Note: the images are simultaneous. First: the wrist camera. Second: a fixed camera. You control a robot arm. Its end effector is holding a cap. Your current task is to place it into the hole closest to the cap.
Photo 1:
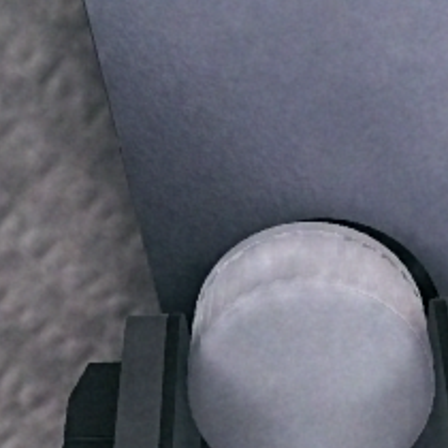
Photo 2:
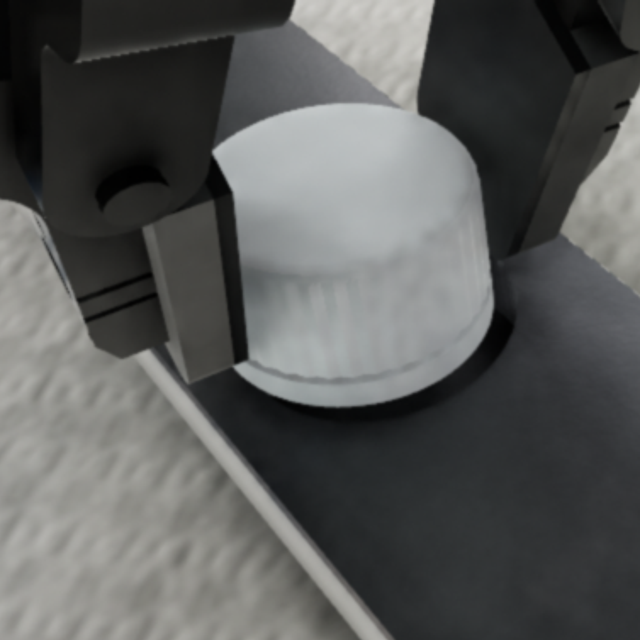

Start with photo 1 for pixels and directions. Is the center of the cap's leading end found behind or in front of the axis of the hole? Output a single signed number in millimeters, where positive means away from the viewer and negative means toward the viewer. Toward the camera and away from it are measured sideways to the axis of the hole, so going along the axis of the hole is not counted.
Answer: 0

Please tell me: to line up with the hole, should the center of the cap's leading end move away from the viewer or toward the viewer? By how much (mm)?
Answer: 0 mm

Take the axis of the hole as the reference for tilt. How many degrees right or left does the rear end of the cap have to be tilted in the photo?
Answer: 5.1° left.

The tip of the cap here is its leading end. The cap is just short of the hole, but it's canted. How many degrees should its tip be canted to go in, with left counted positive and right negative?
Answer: -5.1°
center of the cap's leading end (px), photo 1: [309, 327]
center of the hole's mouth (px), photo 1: [326, 326]
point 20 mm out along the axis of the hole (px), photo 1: [315, 402]
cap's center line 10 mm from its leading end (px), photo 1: [310, 363]
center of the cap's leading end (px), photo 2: [357, 310]
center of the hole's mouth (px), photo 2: [379, 316]
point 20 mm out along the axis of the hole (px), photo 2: [336, 178]
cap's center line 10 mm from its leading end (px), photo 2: [342, 241]
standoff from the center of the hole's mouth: 2 mm
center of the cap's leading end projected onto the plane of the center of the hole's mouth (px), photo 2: [360, 321]
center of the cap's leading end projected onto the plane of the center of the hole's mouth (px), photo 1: [310, 322]
